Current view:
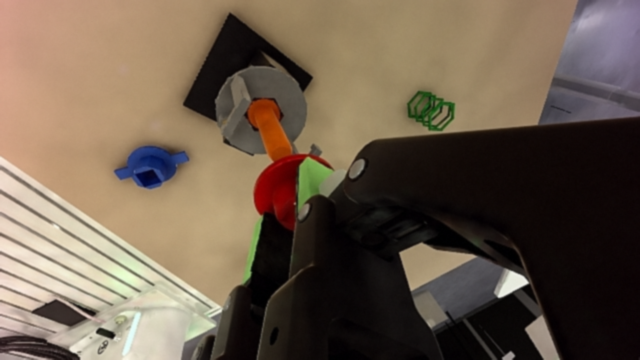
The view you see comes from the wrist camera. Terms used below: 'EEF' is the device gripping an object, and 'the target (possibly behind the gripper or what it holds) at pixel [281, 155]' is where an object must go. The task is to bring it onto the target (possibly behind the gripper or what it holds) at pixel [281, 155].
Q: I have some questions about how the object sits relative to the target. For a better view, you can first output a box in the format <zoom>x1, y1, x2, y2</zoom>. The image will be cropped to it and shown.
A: <zoom>220, 120, 360, 260</zoom>
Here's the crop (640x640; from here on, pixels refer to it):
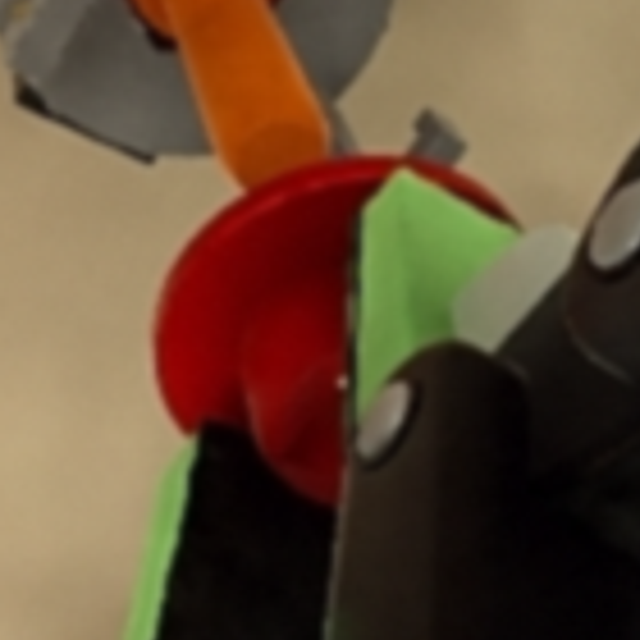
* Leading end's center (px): [351, 321]
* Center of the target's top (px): [280, 160]
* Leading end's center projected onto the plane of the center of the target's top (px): [294, 189]

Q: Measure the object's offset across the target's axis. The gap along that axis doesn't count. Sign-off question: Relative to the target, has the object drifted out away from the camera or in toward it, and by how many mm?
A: Out away from the camera, 4.6 mm

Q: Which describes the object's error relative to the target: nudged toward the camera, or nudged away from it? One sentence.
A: It's nudged away from the camera.

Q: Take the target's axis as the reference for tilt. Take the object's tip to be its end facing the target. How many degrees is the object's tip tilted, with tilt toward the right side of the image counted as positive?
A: 2°

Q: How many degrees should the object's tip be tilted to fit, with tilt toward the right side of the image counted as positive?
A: -2°
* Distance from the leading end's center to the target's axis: 4.6 mm
